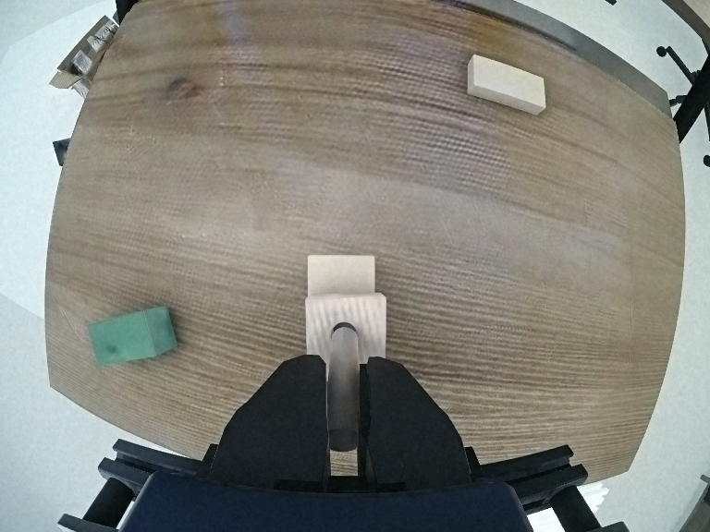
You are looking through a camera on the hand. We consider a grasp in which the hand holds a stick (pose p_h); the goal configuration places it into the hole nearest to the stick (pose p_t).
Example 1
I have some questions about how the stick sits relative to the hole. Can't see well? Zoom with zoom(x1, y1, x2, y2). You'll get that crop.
zoom(290, 310, 390, 410)
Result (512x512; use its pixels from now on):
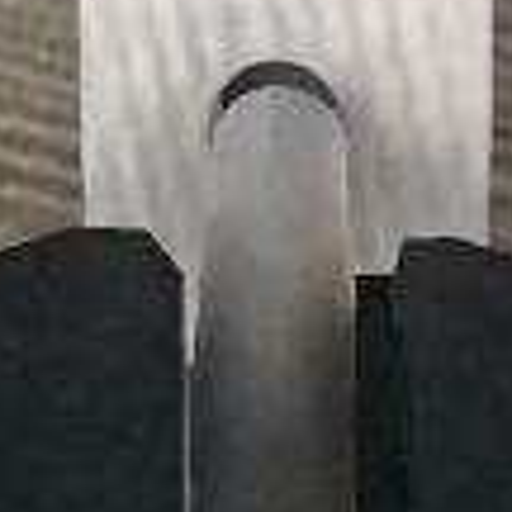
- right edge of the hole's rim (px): (342, 126)
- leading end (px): (279, 140)
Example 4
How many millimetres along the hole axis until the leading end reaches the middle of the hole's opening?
Hard to tell when looking along the axis: roughly 1 to 14 mm. A look from the side would help.
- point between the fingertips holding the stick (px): (273, 385)
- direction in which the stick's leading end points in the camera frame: [-0.01, -0.31, 0.95]
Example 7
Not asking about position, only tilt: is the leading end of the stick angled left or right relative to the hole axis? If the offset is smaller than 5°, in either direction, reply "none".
none
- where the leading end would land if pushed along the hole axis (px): (280, 124)
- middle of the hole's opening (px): (276, 126)
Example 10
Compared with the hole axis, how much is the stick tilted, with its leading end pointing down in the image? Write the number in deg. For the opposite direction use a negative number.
-18
